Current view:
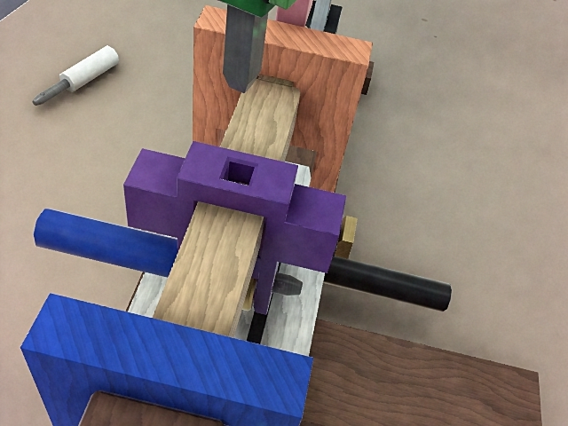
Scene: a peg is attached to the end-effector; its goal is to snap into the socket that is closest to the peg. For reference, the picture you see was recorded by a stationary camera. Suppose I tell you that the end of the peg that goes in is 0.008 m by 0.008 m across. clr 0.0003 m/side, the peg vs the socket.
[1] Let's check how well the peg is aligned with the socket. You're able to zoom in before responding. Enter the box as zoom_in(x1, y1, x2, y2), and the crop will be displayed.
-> zoom_in(80, 0, 380, 300)
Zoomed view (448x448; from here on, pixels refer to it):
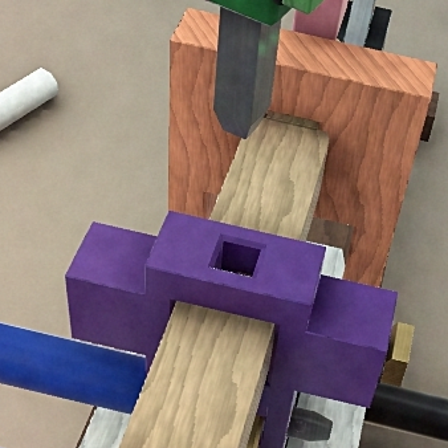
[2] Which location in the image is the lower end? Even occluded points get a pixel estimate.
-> (240, 128)
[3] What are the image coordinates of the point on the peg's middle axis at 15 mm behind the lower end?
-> (246, 61)
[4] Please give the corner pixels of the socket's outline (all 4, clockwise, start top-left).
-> (222, 236), (263, 245), (253, 275), (211, 265)
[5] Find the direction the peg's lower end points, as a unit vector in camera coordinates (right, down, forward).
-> [-0.13, 0.64, 0.76]
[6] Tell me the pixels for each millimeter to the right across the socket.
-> 4.7
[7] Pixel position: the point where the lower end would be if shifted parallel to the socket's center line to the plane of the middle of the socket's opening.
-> (229, 251)
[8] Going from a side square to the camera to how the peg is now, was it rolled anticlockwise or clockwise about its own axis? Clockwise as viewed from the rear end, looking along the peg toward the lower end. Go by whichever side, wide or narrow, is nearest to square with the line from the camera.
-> clockwise
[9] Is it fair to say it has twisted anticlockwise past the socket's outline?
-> No
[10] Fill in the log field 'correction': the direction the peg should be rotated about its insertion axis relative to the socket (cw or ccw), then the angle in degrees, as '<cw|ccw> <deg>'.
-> ccw 16
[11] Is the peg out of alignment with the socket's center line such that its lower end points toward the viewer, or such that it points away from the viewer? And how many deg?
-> 0°
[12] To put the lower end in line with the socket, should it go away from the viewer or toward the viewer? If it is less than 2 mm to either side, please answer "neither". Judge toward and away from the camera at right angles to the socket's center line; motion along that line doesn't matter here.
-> neither
